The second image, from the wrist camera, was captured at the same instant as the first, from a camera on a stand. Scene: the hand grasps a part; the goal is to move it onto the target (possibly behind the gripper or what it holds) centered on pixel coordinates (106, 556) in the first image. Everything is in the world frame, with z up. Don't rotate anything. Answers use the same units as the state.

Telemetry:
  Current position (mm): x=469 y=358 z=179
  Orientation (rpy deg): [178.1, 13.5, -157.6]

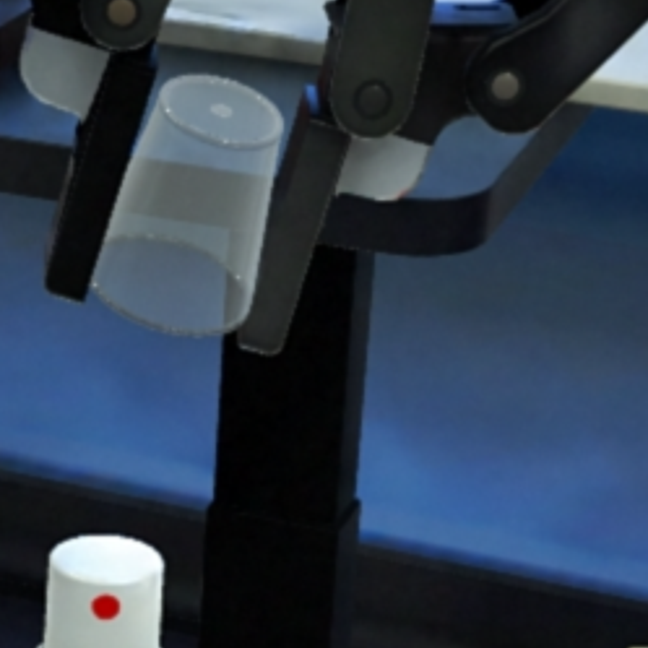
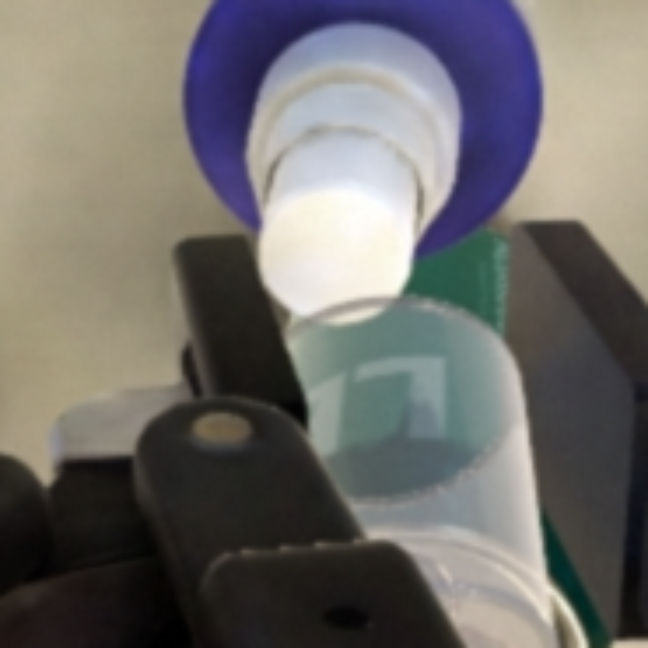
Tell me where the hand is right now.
x=469 y=358 z=179
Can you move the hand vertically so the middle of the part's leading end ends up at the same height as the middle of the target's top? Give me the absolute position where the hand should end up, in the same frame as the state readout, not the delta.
x=469 y=358 z=136
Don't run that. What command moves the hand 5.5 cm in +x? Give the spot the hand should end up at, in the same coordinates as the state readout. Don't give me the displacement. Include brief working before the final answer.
Now at x=469 y=358 z=179
Move by x=55 y=0 z=0
x: 469 + 55 = 524
y: 358 + 0 = 358
z: 179 + 0 = 179
Final answer: x=524 y=358 z=179
